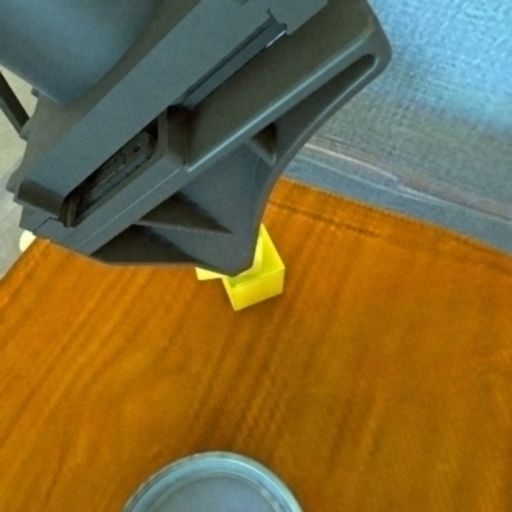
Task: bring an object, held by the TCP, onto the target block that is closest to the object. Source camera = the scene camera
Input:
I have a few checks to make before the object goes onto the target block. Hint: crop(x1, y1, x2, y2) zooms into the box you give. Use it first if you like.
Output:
crop(150, 180, 340, 370)
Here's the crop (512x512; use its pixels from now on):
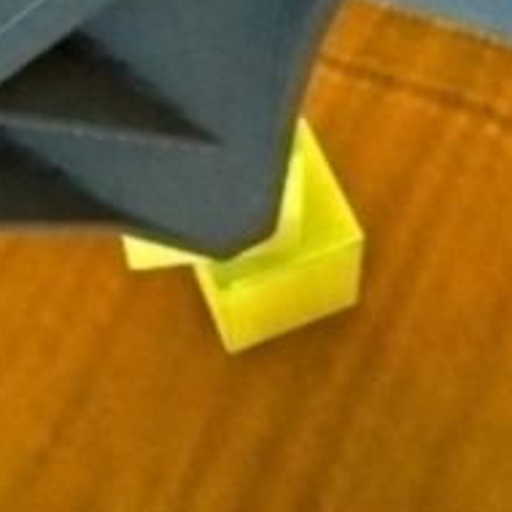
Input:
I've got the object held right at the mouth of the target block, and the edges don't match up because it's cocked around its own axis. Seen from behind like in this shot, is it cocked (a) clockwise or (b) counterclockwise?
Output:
a
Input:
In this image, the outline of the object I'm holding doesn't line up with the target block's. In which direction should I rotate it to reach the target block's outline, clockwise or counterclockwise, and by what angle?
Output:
Counterclockwise, 15°.
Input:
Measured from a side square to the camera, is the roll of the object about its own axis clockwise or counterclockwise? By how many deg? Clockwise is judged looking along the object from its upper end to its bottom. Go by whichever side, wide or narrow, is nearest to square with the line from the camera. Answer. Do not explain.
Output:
0°
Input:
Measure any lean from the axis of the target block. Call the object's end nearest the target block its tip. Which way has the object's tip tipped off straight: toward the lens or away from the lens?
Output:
Toward the lens, by 4°.
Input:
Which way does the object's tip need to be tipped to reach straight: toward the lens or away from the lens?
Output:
Away from the lens, by 4°.
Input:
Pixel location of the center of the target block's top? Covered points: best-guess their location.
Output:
(263, 200)
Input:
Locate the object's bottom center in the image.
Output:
(211, 193)
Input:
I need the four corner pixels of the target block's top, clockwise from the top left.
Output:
(163, 163), (303, 113), (367, 238), (219, 295)
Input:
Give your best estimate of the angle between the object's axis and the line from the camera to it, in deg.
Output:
34°
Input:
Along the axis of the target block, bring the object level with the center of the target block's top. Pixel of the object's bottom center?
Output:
(213, 210)
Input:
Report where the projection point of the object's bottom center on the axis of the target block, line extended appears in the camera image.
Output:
(262, 182)
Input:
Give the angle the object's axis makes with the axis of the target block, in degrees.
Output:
4°
